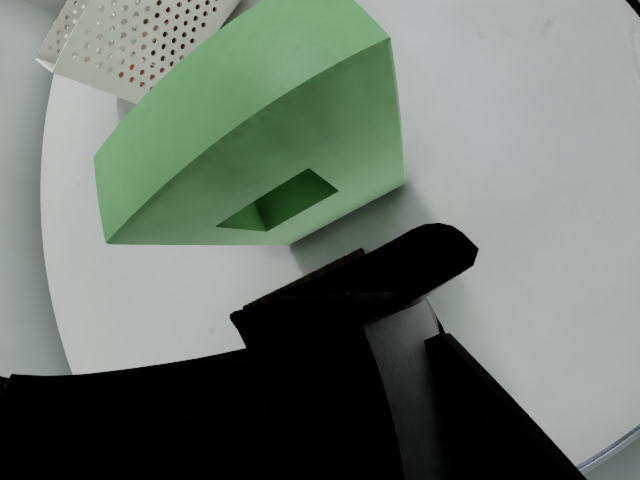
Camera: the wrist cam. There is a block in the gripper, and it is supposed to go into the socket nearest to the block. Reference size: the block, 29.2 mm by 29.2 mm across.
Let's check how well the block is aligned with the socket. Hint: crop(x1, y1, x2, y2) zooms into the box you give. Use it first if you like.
crop(130, 20, 470, 360)
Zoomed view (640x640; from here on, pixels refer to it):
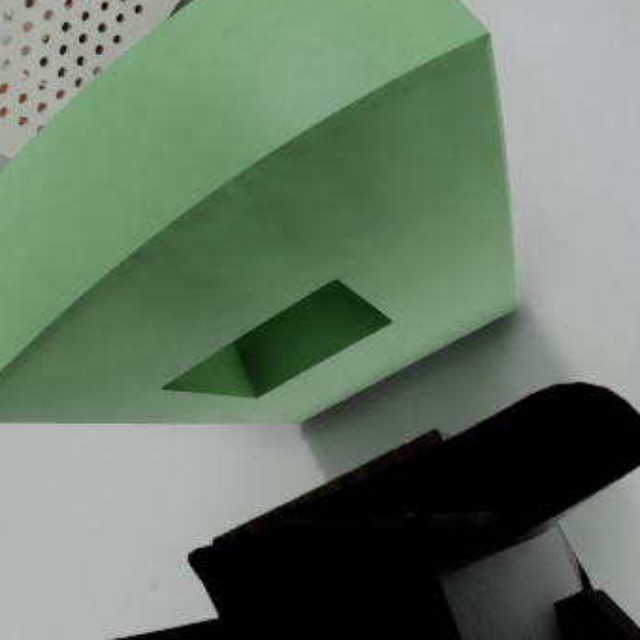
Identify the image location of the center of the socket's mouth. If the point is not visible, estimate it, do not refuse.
[288, 350]
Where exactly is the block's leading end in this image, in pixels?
[347, 479]
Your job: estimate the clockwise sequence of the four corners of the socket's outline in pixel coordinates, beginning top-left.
[159, 389], [336, 278], [393, 321], [257, 398]
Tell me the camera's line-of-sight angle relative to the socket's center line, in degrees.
72
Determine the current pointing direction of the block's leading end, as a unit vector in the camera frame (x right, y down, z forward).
[-0.44, -0.89, 0.15]
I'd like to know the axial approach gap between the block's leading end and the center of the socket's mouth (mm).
23
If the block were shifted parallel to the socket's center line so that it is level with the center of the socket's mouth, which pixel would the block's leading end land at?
[280, 333]
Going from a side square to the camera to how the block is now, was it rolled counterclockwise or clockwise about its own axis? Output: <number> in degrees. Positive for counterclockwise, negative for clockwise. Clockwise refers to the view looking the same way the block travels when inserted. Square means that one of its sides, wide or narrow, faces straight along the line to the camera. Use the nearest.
14
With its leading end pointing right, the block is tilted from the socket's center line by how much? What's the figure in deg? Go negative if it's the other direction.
-1
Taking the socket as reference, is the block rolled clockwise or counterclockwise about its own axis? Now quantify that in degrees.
5 degrees clockwise
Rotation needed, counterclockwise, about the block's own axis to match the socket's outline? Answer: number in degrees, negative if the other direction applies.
5
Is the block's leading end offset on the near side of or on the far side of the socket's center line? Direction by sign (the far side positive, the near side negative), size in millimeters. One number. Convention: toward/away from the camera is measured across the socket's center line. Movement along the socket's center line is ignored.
-9
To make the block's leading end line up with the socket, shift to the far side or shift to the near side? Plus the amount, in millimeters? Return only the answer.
9 mm to the far side
